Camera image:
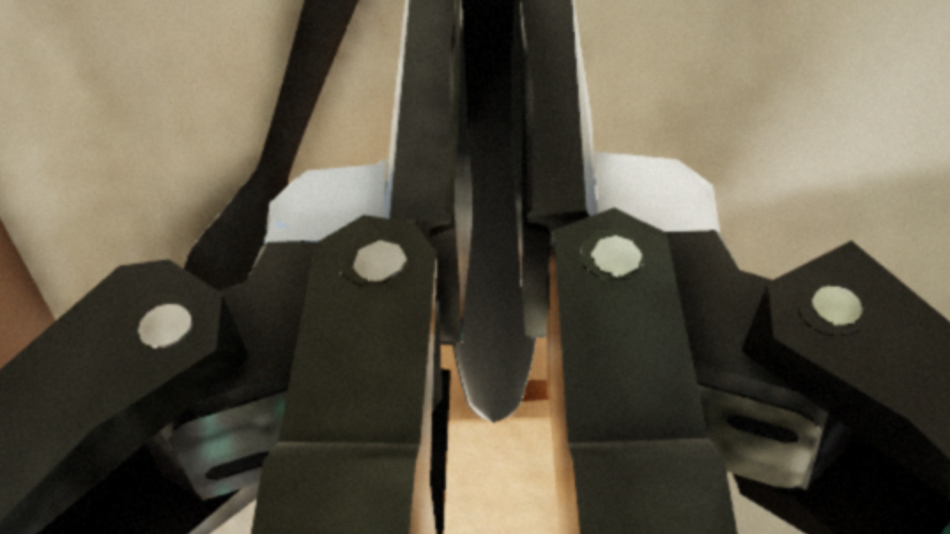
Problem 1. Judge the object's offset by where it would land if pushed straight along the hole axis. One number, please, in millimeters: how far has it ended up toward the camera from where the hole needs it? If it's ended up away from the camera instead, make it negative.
+8 mm
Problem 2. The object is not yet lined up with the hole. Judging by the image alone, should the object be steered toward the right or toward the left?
Toward the right
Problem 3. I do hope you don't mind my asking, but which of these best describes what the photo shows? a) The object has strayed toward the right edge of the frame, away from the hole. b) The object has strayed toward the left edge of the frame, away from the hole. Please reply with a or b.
b
